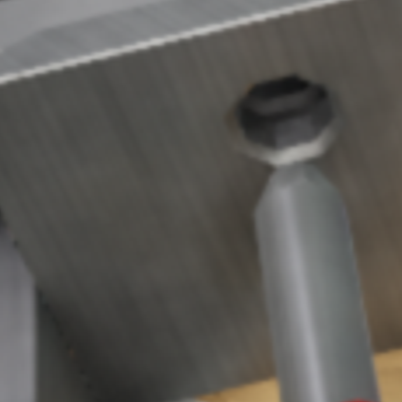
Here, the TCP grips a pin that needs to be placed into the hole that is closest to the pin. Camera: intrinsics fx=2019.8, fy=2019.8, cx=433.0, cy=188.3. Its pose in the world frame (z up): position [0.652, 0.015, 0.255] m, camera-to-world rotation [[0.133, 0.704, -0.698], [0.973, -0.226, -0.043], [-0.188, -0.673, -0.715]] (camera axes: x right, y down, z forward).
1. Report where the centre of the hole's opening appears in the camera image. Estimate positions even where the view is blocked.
(286, 119)

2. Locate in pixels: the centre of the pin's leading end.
(294, 176)

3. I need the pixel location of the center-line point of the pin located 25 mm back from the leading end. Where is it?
(328, 385)

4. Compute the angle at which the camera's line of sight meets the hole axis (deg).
44°

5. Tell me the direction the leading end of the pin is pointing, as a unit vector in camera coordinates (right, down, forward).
[-0.16, -0.71, 0.68]

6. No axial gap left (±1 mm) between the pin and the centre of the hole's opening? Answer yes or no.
no

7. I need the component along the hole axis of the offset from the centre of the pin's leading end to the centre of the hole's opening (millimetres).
9.5 mm

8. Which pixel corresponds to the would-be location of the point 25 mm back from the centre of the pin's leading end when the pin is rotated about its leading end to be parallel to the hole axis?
(319, 384)

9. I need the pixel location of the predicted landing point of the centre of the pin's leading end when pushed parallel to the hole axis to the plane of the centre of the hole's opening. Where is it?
(285, 106)

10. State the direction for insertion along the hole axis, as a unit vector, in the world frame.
[-1.00, 0.00, 0.01]

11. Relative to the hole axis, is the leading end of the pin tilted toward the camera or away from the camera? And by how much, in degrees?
toward, 1°

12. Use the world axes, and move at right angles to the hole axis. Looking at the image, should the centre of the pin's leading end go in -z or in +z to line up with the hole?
-z

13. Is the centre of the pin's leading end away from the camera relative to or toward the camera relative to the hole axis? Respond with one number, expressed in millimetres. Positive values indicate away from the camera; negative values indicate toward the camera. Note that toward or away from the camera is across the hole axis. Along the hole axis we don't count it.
-1.7

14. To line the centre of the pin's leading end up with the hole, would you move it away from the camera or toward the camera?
away

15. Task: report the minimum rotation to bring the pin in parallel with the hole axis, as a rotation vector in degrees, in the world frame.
[0, -1, -2]

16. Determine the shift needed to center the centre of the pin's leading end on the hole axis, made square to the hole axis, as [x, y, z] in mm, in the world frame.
[0.0, -0.4, -1.7]

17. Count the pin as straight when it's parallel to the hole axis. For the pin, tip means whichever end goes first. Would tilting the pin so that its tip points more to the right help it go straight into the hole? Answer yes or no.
yes

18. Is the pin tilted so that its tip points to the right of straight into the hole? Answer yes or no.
no
